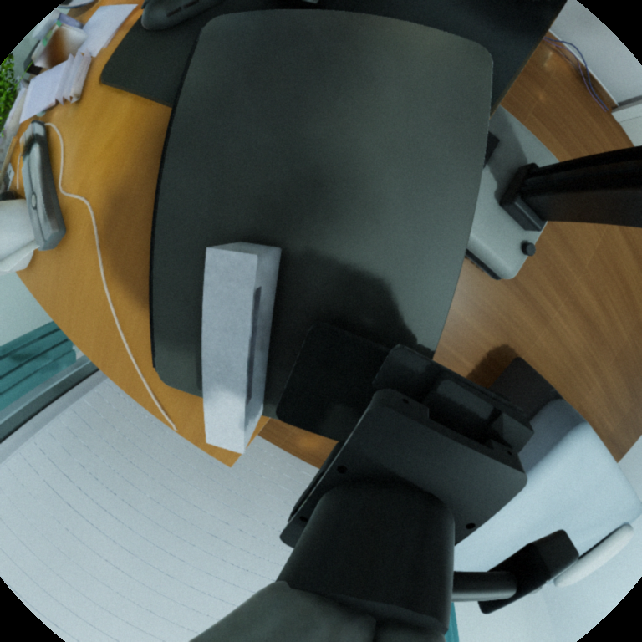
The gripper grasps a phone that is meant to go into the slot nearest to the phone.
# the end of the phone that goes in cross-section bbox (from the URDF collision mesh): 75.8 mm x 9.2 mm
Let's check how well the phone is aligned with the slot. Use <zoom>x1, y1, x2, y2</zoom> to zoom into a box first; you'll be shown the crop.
<zoom>180, 210, 460, 490</zoom>
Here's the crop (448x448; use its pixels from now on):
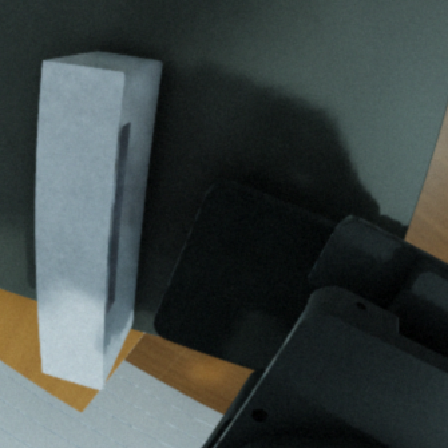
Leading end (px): (178, 259)
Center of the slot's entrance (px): (116, 224)
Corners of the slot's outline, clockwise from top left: (121, 126), (131, 120), (114, 301), (106, 314)
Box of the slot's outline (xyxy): [106, 120, 131, 314]
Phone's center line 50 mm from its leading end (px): (294, 303)
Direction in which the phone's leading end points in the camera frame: [-0.92, -0.38, -0.07]
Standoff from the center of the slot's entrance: 0.0235 m
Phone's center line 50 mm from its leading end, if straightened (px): (303, 284)
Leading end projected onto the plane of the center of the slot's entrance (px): (121, 246)

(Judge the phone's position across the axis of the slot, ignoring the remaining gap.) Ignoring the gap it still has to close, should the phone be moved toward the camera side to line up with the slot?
Yes

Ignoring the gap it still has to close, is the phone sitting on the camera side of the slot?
No

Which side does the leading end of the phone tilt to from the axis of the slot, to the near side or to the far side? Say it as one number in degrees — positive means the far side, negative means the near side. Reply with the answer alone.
-8
